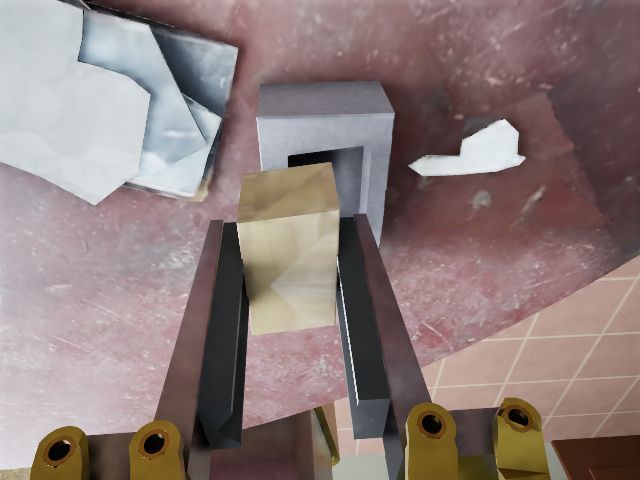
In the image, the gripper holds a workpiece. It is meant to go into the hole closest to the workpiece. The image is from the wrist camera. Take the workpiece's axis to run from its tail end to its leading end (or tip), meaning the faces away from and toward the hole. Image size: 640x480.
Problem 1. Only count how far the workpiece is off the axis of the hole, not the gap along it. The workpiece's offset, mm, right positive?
-15.6 mm

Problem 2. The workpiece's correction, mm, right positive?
15.6 mm

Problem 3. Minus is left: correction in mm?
15.6 mm

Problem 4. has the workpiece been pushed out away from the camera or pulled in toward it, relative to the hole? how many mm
pulled in toward the camera, 3.6 mm

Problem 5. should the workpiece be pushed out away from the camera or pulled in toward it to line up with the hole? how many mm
pushed out away from the camera, 3.6 mm

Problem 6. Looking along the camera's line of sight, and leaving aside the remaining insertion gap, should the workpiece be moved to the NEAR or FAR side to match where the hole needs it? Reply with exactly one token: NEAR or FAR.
FAR
